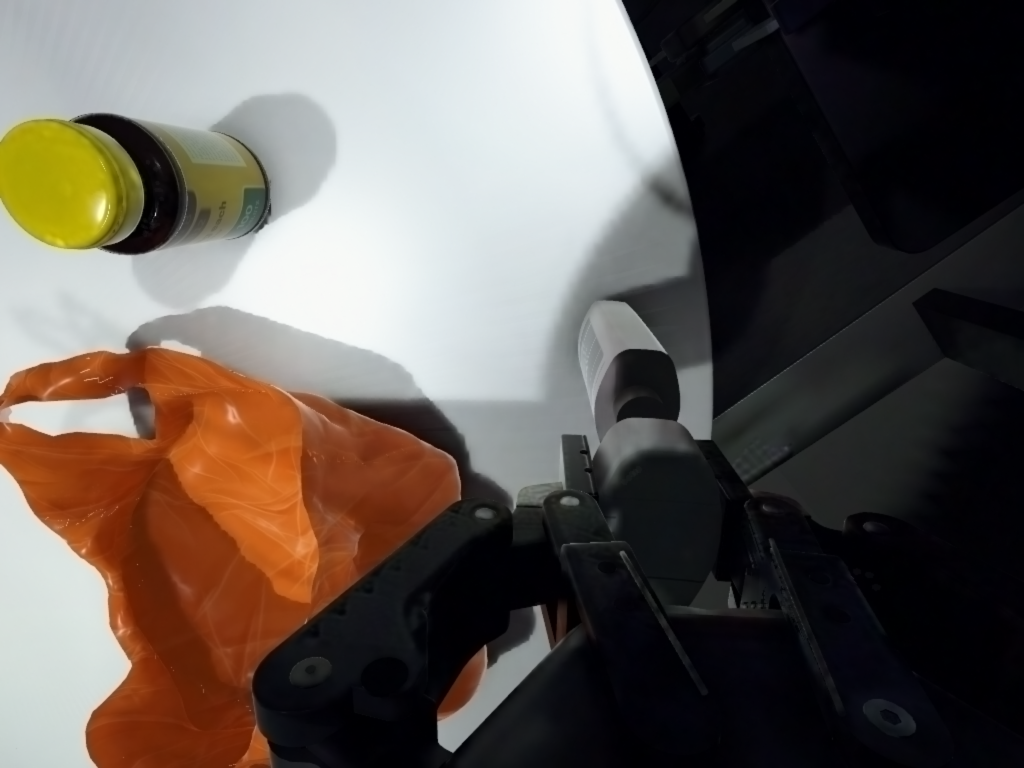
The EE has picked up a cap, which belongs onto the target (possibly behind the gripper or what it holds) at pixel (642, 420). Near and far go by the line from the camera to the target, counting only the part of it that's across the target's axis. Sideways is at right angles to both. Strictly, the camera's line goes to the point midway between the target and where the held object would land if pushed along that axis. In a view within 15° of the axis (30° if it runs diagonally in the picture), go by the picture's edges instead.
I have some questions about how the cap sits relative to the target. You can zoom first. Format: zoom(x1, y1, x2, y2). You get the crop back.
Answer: zoom(490, 330, 760, 600)
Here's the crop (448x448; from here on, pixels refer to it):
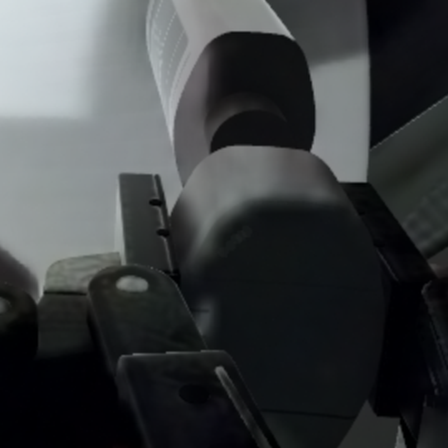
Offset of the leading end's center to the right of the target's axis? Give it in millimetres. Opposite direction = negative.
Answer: -8.7
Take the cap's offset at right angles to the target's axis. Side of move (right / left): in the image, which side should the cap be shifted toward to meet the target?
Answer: Right
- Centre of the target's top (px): (253, 149)
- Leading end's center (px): (250, 276)
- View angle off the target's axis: 24°
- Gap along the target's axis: 51.3 mm
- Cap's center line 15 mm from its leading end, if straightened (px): (267, 327)
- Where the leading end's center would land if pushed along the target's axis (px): (210, 154)
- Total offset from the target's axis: 9.0 mm
